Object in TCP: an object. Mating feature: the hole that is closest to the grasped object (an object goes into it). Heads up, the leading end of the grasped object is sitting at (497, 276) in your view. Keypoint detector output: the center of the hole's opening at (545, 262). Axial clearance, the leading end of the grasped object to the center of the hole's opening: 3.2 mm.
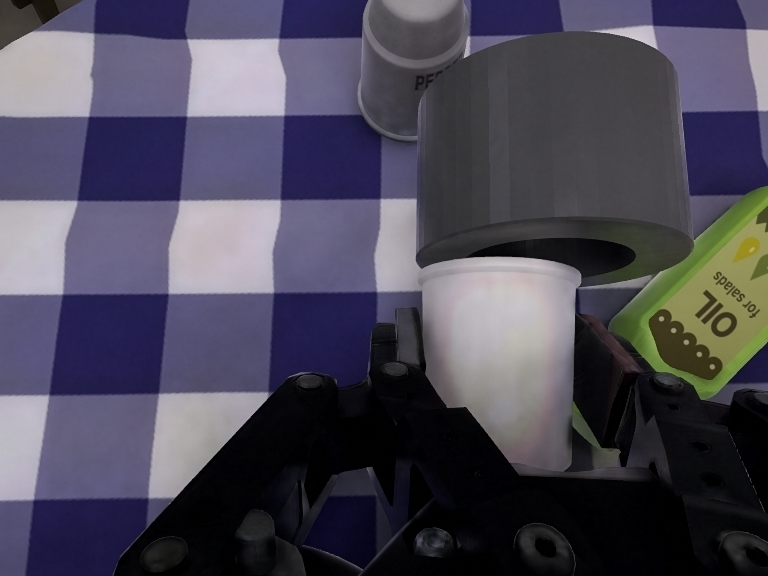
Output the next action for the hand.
Shift the object 13.6 mm right and 1.3 mm towards the camera. Then slide it straight in.
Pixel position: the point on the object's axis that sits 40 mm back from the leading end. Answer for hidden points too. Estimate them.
(495, 418)
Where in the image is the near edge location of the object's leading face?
(492, 256)
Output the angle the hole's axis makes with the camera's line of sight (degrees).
75.2°
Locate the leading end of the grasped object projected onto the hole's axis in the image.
(546, 273)
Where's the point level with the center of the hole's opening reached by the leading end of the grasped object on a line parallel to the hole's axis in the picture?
(496, 265)
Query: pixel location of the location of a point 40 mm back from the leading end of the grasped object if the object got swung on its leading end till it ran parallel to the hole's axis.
(499, 418)
